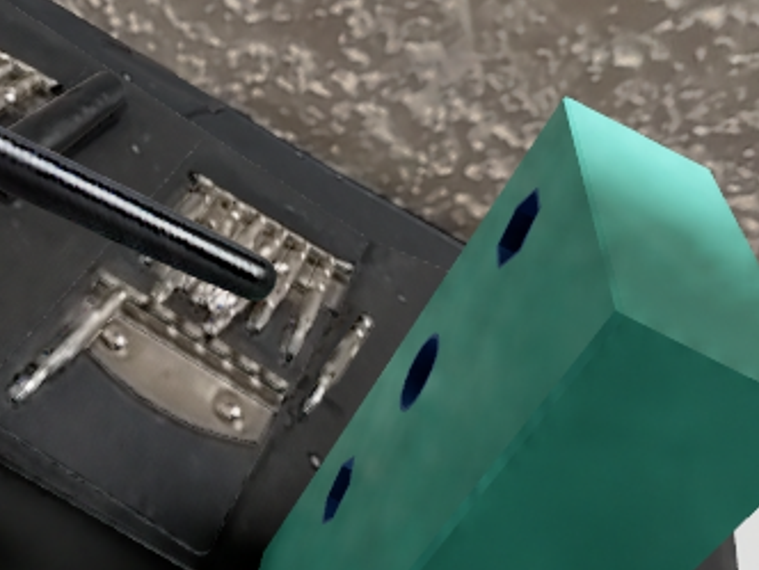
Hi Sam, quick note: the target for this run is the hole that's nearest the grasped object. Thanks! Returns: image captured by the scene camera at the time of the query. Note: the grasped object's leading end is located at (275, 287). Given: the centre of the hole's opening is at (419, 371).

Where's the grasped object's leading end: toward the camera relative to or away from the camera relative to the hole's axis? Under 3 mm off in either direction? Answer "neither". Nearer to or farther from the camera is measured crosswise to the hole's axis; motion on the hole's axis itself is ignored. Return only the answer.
neither

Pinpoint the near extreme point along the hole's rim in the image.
(428, 376)

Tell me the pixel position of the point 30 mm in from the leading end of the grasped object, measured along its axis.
(40, 177)

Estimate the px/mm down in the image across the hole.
8.3

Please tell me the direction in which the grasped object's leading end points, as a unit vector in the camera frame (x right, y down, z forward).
[0.90, 0.43, 0.07]

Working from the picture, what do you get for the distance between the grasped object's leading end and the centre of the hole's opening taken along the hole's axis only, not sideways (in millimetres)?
20.4 mm

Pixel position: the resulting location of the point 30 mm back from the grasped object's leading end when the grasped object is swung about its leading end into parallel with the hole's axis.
(40, 174)

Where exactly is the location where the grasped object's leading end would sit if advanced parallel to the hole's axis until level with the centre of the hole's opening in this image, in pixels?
(428, 360)

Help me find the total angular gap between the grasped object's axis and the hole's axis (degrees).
1°
